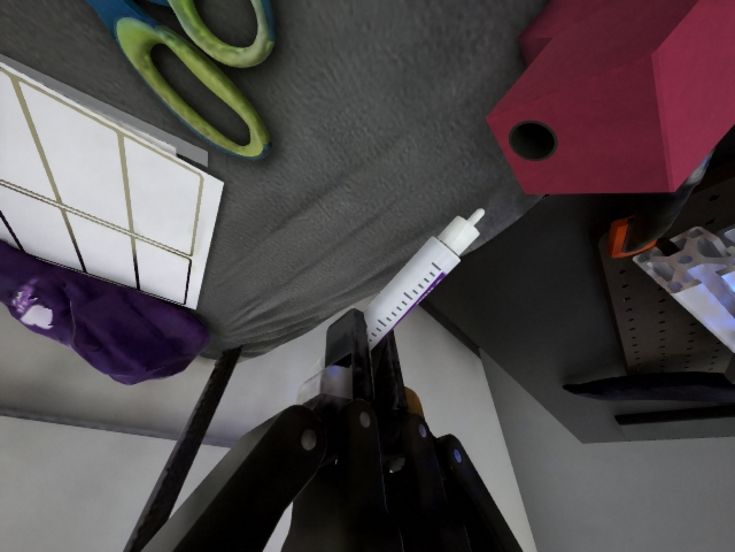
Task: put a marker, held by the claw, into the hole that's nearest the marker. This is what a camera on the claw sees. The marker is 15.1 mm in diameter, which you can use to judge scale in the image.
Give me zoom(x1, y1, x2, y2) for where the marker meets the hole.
zoom(380, 110, 630, 360)
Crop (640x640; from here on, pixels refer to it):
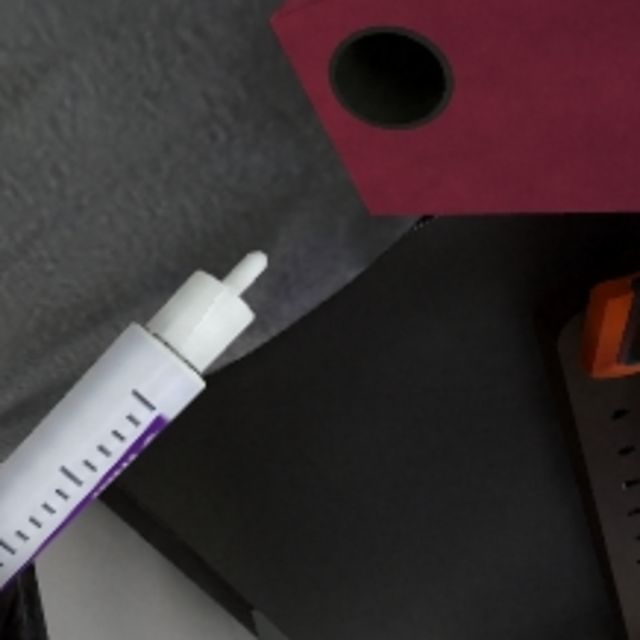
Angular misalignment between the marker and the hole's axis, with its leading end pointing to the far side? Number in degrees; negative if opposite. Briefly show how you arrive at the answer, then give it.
If it were straight, the marker would be seen about 63° from end-on
It's seen about 76° from end-on
Its back end leans 76 - 63 = 13° to the far side, so its leading end points to the near side
So: -13
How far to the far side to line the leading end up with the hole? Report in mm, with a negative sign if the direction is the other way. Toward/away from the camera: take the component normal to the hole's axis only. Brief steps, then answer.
Leading end at (263, 254), hole at (386, 81)
Gap along the axis ≈ 31.6 mm
Pushed straight in, it lands at (403, 89)
Its miss has a component of 1.3 px to the near side
Scale that way ≈ 5.86 px/mm
Offset = 1.3 / 5.86 = 0.2 mm
So: 0.2
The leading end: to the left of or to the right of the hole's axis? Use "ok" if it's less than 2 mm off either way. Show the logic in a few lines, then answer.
Leading end at (263, 254), hole at (386, 81)
Gap along the axis ≈ 31.6 mm
Pushed straight in, it lands at (403, 89)
Its miss has a component of 18.2 px right
Scale that way ≈ 6.88 px/mm
Offset = 18.2 / 6.88 = 2.6 mm
So: Right
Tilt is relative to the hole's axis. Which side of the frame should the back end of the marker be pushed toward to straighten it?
Right
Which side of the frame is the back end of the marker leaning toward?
Left
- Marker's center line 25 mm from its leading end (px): (144, 378)
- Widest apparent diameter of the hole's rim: 112 px
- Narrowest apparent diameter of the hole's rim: 90 px
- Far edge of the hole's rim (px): (359, 114)
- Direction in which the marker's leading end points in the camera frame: [0.64, -0.73, -0.25]
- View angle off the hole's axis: 50 degrees
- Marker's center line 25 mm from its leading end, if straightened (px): (154, 381)
